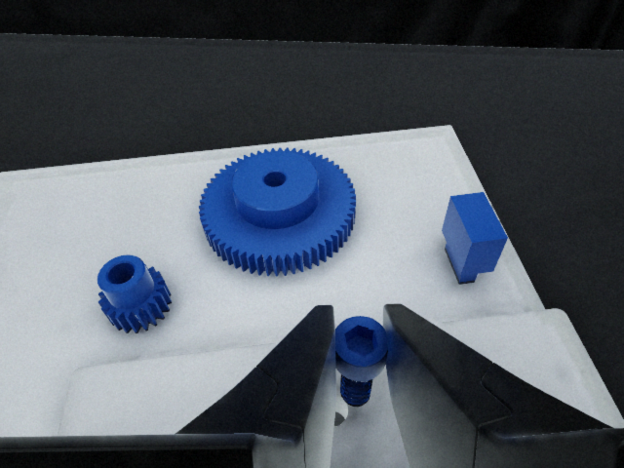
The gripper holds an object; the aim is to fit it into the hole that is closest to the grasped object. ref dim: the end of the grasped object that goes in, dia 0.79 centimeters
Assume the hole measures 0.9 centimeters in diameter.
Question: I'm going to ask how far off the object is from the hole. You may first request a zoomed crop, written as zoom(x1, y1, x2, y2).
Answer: zoom(290, 320, 430, 460)
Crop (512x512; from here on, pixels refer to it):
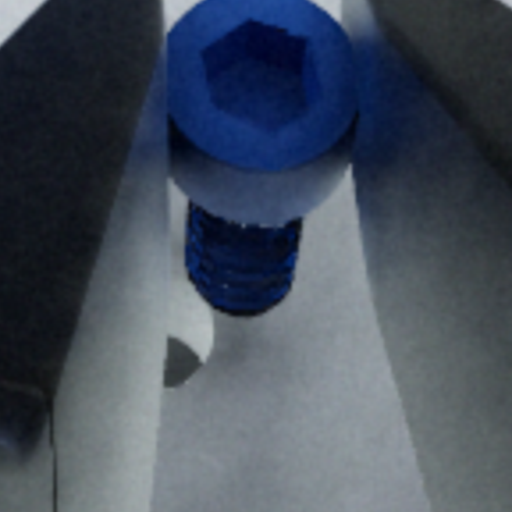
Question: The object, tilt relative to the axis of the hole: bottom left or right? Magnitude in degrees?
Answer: 1° left
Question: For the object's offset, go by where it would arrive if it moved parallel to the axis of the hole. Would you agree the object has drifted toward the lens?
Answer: No
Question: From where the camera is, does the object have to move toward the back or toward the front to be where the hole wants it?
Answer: front
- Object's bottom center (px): (240, 262)
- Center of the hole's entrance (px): (152, 327)
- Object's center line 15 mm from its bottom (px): (249, 169)
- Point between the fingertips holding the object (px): (237, 23)
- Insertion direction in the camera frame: [0.04, 0.65, 0.76]
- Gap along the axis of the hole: 8 mm
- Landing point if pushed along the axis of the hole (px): (236, 304)
